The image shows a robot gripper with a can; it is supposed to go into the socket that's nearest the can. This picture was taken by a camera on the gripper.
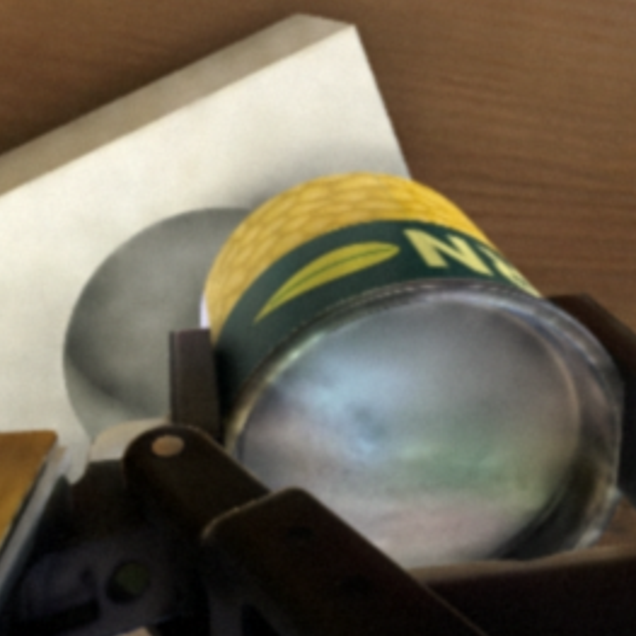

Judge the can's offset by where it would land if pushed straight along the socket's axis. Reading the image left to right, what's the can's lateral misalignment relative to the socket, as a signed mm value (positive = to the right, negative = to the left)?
+27.8 mm
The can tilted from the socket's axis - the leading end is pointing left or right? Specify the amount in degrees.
9 degrees right
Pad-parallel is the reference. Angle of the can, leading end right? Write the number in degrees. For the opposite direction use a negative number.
0
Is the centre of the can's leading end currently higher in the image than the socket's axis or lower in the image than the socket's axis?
higher
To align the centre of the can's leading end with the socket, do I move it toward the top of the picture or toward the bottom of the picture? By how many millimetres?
8.5 mm down
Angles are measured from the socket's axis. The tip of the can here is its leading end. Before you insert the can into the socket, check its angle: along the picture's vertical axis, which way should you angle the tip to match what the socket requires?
Down
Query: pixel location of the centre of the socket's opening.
[214, 351]
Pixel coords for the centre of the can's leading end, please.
[349, 313]
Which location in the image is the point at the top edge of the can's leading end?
[356, 171]
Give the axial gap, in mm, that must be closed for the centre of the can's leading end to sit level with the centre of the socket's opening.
6.2 mm
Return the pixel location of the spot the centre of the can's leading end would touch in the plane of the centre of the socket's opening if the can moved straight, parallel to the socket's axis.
[338, 302]
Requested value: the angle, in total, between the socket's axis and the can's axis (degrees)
10
